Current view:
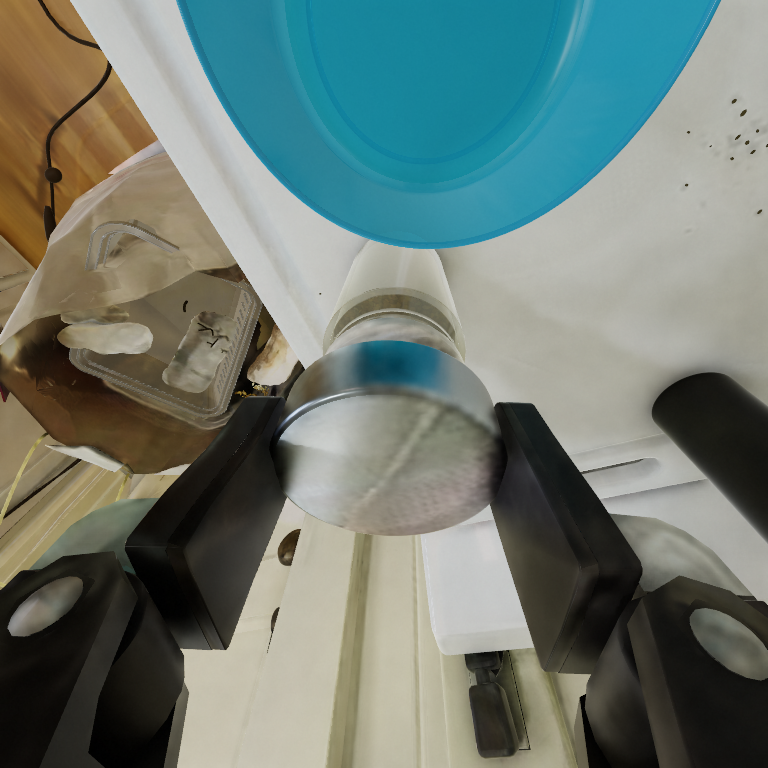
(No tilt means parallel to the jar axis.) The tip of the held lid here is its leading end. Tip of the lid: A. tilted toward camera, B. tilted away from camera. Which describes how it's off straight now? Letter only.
A
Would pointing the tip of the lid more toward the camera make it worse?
Yes
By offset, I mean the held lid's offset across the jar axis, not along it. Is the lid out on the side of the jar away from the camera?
No
